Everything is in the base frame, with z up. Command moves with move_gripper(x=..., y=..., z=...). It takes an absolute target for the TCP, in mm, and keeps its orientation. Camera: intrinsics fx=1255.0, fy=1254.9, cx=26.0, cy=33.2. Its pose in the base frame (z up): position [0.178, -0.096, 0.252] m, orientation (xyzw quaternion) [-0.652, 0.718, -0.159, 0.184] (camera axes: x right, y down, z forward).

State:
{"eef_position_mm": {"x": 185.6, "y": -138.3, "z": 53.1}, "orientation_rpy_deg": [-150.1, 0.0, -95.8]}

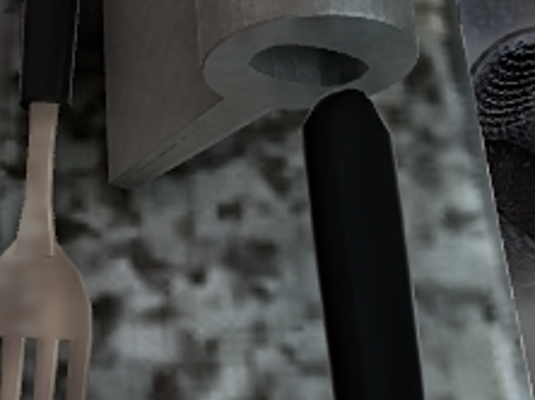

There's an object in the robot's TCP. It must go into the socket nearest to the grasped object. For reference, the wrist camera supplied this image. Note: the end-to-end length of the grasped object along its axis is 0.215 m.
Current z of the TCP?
53.1

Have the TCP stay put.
move_gripper(x=185.6, y=-138.3, z=53.1)
